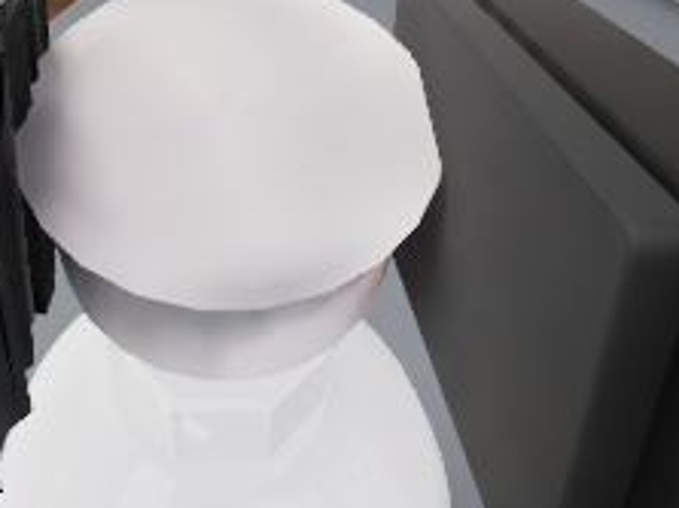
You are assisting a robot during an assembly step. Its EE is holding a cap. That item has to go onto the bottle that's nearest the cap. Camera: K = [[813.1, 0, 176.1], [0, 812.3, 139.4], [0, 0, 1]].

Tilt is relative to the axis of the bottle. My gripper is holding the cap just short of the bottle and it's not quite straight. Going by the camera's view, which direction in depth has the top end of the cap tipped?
Toward the camera

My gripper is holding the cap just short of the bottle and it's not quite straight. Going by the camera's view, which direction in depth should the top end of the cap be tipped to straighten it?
Away from the camera

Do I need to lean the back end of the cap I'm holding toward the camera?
No.
